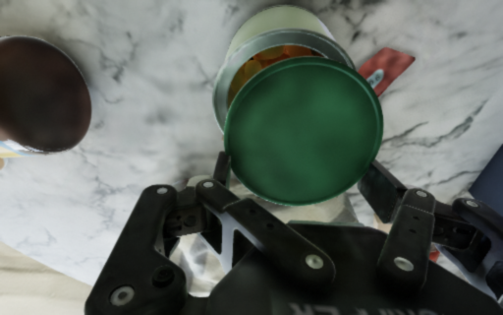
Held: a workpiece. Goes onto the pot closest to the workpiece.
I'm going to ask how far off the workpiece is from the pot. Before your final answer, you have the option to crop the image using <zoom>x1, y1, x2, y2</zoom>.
<zoom>150, 0, 450, 300</zoom>
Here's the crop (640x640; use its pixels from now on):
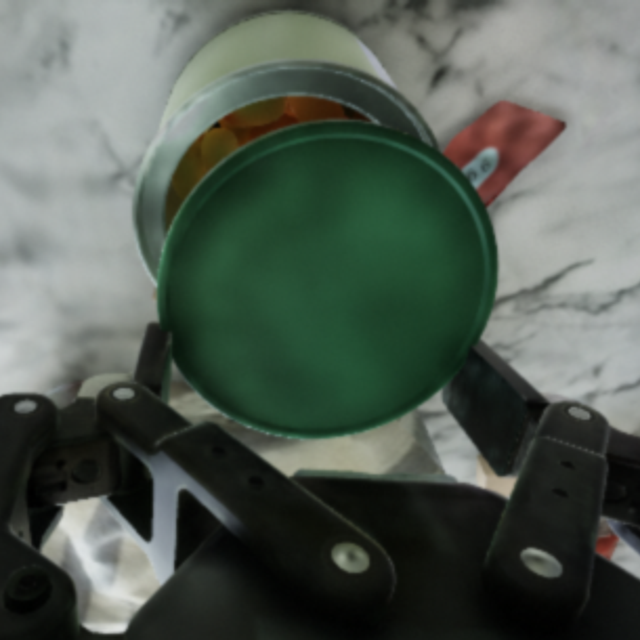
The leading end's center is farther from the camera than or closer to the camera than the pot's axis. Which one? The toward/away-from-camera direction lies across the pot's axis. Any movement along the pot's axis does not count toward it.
farther
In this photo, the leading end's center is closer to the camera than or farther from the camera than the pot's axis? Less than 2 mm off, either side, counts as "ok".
farther
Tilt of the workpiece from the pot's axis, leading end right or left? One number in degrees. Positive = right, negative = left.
-7
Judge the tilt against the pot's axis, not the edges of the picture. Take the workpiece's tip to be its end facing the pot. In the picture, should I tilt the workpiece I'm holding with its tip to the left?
No
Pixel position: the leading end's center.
(322, 294)
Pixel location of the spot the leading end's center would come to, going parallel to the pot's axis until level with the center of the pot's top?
(316, 263)
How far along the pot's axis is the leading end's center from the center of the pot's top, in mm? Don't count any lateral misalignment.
15.0 mm
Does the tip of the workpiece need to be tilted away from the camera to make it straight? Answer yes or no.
no
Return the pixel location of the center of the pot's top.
(284, 229)
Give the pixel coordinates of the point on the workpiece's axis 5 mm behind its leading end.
(326, 302)
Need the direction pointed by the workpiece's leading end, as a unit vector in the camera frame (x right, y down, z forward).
[-0.02, -0.46, 0.89]
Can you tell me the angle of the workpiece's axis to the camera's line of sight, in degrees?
26°
